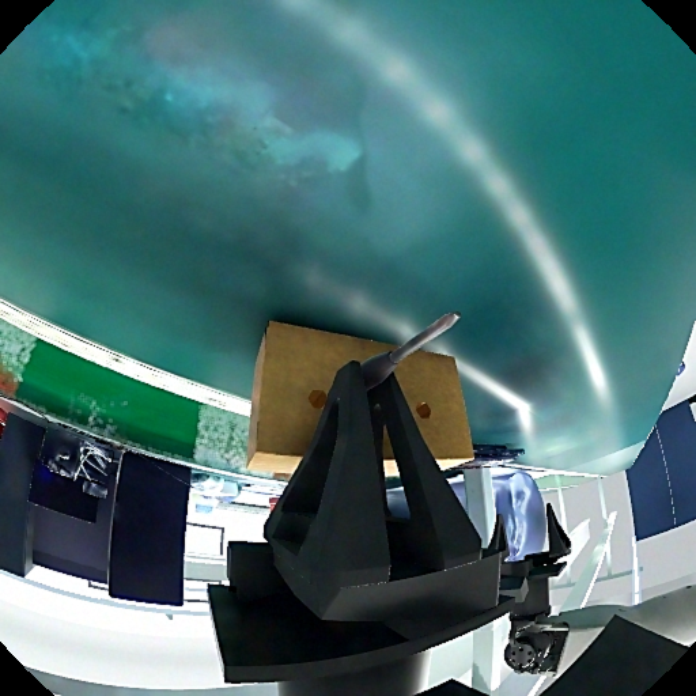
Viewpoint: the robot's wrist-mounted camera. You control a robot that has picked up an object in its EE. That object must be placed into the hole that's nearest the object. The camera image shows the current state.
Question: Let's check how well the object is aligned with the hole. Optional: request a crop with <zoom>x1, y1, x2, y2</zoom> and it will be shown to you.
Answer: <zoom>270, 340, 410, 480</zoom>
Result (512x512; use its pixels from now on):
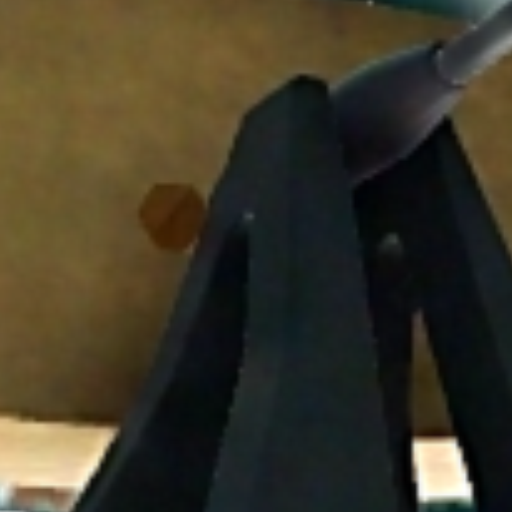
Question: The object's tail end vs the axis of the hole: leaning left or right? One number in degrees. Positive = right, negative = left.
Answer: 2
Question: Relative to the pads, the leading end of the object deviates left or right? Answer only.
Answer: right
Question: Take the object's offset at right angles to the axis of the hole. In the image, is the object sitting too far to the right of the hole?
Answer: Yes
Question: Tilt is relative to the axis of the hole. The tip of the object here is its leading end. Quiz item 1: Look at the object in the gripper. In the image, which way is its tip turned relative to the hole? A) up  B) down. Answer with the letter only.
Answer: A
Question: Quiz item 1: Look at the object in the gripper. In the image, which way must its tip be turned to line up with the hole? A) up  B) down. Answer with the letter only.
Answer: B
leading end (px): (237, 206)
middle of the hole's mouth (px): (175, 217)
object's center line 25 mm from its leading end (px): (320, 152)
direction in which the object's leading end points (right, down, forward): [-0.41, 0.38, 0.83]
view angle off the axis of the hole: 28 degrees
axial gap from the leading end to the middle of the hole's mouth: 8.1 mm
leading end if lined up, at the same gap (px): (194, 194)
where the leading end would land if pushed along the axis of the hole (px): (217, 228)
